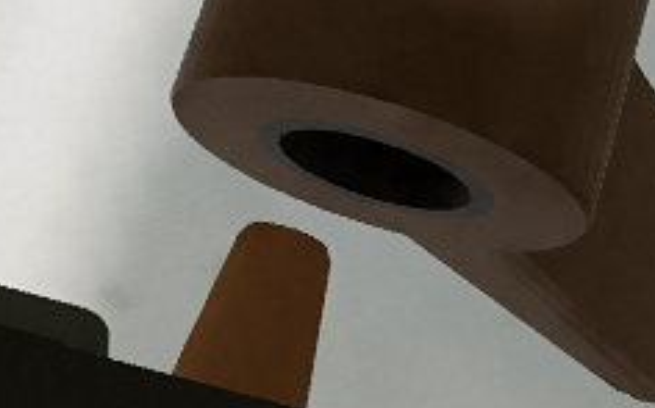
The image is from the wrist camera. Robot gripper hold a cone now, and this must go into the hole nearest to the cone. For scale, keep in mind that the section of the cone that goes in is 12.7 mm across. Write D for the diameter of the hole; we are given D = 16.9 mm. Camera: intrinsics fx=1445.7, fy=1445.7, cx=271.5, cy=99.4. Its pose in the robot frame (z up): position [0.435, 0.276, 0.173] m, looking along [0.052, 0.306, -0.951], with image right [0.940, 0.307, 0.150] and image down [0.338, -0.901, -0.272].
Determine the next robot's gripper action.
Shift the cone 5 mm right and 5 mm away from the camera. Then guide it straight in.
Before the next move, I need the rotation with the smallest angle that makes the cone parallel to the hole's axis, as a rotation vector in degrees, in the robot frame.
[2, 0, 0]
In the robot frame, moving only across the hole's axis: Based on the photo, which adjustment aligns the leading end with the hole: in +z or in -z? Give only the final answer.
-z
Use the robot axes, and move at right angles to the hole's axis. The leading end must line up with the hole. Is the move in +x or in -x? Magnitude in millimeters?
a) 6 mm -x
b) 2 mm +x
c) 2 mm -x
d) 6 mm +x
d
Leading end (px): (288, 234)
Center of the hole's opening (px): (374, 171)
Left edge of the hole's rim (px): (278, 140)
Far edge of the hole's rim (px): (364, 196)
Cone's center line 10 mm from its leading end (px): (251, 353)
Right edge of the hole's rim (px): (470, 202)
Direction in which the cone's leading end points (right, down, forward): [0.30, -0.89, 0.34]
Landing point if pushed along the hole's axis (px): (321, 135)
